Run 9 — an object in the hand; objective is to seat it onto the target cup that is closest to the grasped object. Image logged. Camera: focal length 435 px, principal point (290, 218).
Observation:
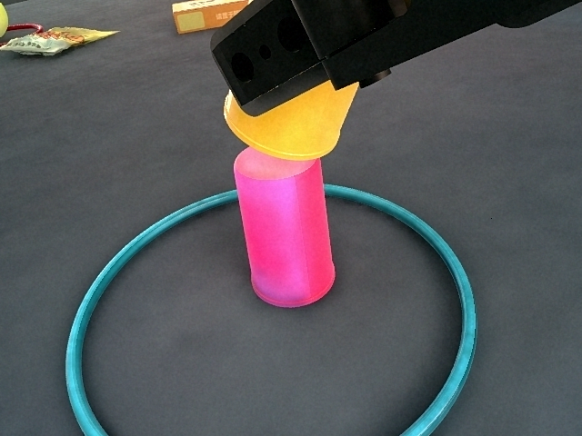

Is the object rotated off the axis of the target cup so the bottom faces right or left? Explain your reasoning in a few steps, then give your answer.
Bottom at (282, 120)
10 mm back along its center line: (290, 93)
If it were straight, that would be at (278, 89)
The difference has a component of 11.5 px right
At about 3.32 px/mm, that's 11.5 / 3.32 = 3.5 mm
Its top leans asin(3.5 / 10) = 20° that way, so its bottom points left
So: left

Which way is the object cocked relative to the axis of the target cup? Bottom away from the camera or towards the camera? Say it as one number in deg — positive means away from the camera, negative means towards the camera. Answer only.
13

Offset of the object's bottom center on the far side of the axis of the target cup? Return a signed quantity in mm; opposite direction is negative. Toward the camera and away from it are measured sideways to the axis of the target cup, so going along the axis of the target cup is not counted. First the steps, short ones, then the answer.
Bottom at (282, 120), target cup at (275, 155)
Gap along the axis ≈ 10.0 mm
Pushed straight on, it lands at (286, 148)
Its miss has a component of 5.9 px away from the camera
Scale that way ≈ 1.46 px/mm
Offset = 5.9 / 1.46 = 4.0 mm
So: 4.0
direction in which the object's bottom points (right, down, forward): [-0.26, 0.64, 0.72]
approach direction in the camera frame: [0.11, 0.79, 0.60]
